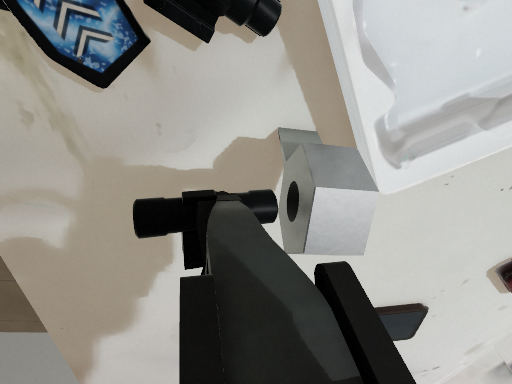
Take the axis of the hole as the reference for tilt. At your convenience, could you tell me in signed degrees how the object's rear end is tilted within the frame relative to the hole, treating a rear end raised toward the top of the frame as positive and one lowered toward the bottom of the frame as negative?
-8°

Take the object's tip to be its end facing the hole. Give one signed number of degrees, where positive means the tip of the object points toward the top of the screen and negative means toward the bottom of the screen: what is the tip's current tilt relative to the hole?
8

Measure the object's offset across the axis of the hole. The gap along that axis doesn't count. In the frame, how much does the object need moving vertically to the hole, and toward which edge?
2.8 mm, toward the top edge

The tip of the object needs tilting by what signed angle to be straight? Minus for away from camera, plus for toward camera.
+8°

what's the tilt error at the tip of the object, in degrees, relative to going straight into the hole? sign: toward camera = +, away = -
-8°

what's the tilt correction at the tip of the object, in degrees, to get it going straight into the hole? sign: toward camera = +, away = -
+8°
